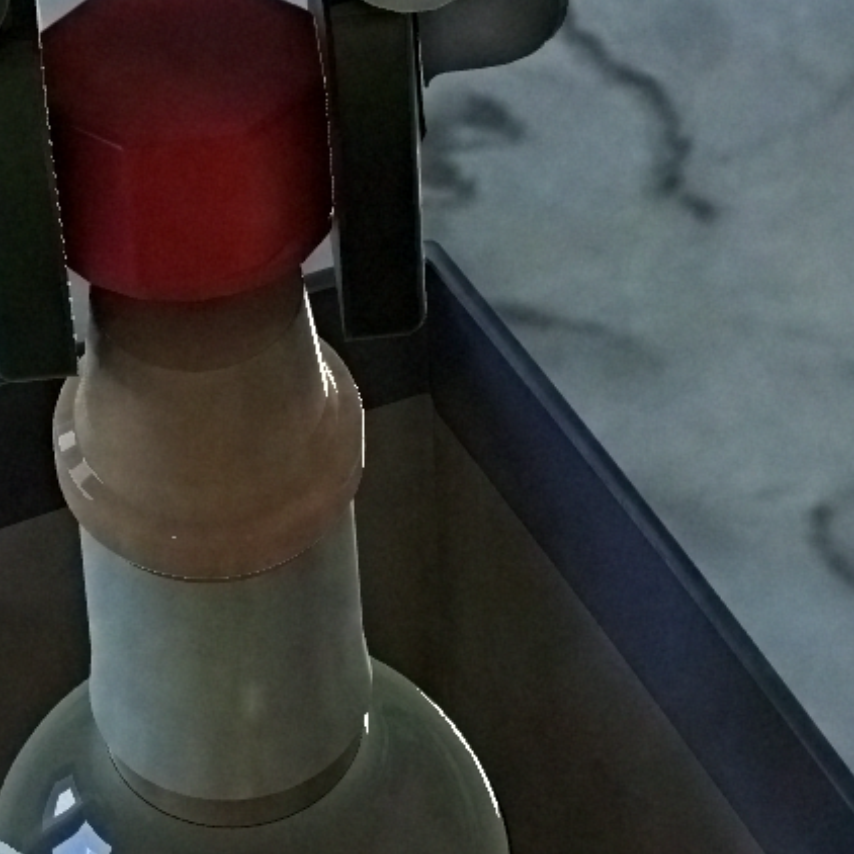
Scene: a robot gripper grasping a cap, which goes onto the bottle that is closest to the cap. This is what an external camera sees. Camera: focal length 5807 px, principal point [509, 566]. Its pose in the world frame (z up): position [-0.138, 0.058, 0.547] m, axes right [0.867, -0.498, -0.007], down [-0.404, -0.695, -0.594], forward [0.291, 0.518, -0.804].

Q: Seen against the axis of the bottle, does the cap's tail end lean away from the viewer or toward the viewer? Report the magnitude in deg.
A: away, 13°

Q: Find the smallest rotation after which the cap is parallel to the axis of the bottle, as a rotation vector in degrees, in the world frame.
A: [12, -5, 0]

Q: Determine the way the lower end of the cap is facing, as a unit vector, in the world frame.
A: [-0.08, -0.21, -0.97]
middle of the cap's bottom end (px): [189, 210]
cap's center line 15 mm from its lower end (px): [175, 58]
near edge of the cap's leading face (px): [196, 301]
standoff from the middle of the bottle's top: 10 mm
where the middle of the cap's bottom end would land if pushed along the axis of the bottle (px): [195, 286]
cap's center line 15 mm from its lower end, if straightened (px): [179, 87]
